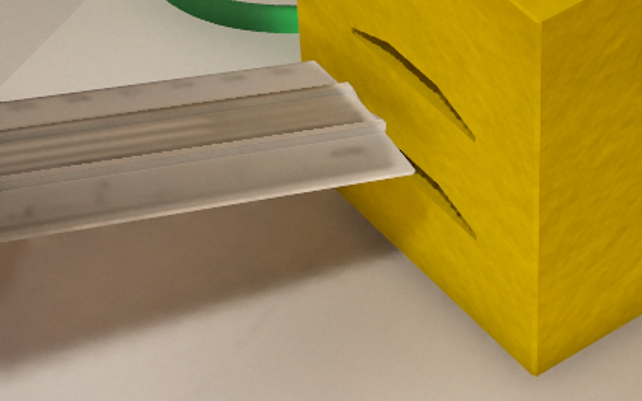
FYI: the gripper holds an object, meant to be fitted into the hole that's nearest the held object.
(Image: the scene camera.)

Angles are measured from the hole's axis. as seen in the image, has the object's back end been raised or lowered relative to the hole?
it's been raised.
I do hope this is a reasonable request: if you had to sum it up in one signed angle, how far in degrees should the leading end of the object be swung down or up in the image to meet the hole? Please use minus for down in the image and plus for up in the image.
+16°
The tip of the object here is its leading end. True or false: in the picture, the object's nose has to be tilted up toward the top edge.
True
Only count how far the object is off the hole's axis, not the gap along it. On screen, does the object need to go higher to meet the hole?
Yes
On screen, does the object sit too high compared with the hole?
No
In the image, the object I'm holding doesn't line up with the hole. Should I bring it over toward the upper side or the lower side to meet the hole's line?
upper
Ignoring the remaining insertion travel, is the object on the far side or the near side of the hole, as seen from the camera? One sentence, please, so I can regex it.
It is on the far side.
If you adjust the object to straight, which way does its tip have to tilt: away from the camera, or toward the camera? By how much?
Toward the camera, 11 degrees
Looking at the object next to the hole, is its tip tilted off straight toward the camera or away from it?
Its tip is tilted off away from the camera.
